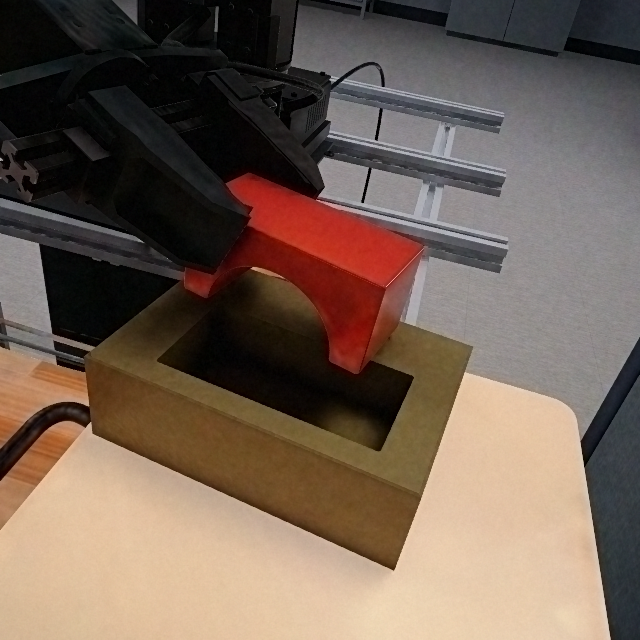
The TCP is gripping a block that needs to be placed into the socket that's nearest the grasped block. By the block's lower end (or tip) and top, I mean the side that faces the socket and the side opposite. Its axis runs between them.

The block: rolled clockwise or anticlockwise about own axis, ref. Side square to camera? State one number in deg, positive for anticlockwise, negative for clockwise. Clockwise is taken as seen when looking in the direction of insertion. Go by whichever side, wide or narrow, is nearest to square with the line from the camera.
-24.9

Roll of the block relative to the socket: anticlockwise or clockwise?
clockwise

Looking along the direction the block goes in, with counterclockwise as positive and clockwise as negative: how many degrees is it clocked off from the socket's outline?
-6.2°

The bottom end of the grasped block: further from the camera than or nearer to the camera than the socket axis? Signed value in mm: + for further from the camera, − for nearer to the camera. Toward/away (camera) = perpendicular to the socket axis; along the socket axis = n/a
+23.7

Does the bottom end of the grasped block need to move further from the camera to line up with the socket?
no

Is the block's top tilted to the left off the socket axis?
no

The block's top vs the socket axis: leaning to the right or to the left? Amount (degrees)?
2.5° right
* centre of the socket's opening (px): (288, 368)
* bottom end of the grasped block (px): (291, 308)
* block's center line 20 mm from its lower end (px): (301, 252)
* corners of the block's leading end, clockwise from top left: (182, 288), (237, 253), (397, 328), (357, 377)
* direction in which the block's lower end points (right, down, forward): [-0.18, 0.79, 0.59]
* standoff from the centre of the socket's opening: 3.9 mm
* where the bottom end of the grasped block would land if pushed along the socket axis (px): (289, 318)
